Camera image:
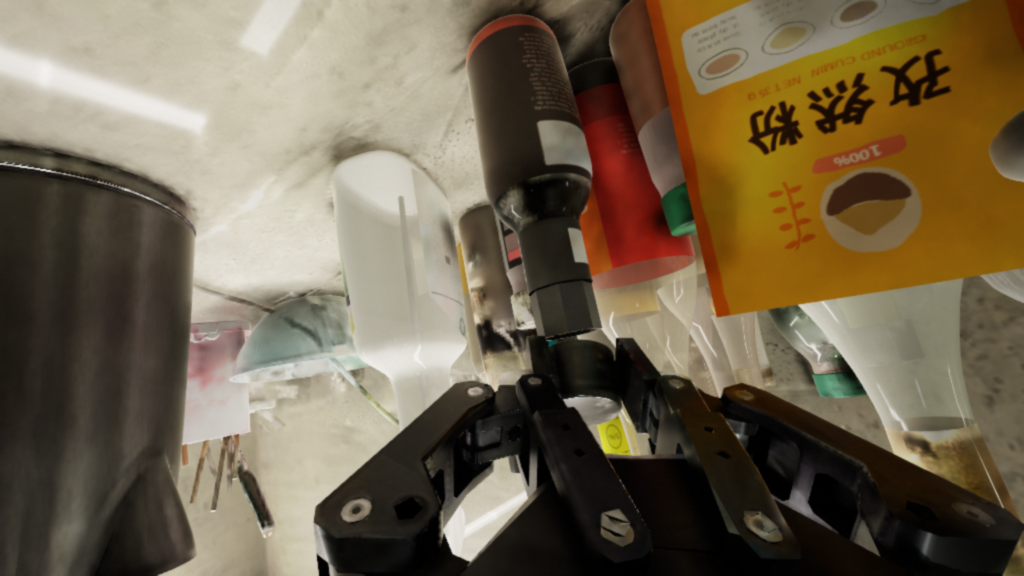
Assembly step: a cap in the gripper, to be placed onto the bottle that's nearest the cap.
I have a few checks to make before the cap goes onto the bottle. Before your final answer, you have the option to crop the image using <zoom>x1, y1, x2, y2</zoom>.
<zoom>500, 310, 650, 460</zoom>
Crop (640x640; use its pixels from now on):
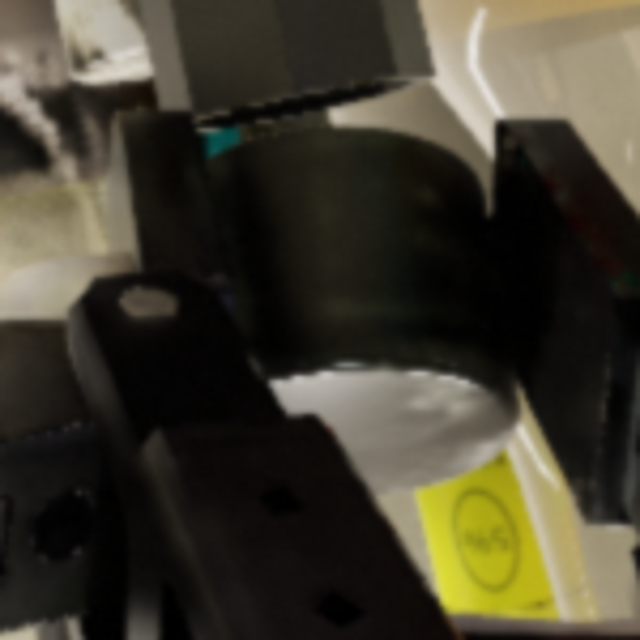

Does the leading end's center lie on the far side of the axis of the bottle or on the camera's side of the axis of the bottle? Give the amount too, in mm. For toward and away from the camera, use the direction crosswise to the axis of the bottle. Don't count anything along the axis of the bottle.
Unclear from this view: probably between 15.0 mm to the camera's side and 8.0 mm to the far side. I'd look again from closer, or from another side.

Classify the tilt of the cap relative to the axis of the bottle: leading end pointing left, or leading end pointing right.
Right

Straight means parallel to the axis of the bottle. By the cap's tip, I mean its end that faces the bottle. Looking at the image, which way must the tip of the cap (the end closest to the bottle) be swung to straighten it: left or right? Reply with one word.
left

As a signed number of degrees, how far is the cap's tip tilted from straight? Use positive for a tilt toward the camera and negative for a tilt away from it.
-28°

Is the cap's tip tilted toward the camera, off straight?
No.
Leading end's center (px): (322, 210)
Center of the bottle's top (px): (298, 105)
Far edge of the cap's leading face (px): (331, 284)
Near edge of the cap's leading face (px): (311, 124)
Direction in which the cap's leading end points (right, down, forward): [-0.01, -0.77, 0.64]
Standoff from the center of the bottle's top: 10.9 mm
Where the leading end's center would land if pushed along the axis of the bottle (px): (299, 107)
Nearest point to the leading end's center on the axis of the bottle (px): (322, 210)
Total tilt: 28°
